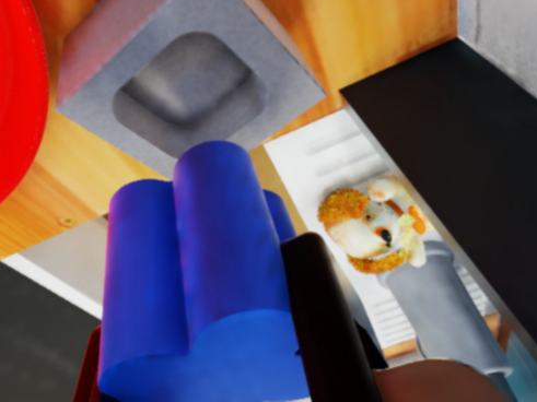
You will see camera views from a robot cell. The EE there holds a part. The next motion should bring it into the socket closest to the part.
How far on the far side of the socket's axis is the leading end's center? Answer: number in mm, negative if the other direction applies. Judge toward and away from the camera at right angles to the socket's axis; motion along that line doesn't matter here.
8.6
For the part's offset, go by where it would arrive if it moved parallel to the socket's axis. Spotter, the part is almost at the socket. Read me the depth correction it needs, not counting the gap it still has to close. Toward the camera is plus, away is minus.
+8.6 mm
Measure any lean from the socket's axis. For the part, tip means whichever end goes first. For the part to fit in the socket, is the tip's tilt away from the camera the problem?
Yes
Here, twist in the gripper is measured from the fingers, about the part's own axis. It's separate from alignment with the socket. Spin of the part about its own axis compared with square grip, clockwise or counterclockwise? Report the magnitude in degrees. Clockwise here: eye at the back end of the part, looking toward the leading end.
0°
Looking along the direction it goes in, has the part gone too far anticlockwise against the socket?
No
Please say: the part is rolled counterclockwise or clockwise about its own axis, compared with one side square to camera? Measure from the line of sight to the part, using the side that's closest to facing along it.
Counterclockwise
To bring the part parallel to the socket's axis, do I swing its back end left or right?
Right
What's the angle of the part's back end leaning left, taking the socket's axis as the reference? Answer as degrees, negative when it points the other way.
2
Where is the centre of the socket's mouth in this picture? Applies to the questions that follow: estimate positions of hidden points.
(192, 103)
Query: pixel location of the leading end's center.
(200, 210)
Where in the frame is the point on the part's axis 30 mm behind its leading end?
(219, 330)
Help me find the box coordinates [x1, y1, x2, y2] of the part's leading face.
[92, 125, 297, 274]
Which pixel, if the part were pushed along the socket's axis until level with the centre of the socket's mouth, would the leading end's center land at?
(183, 129)
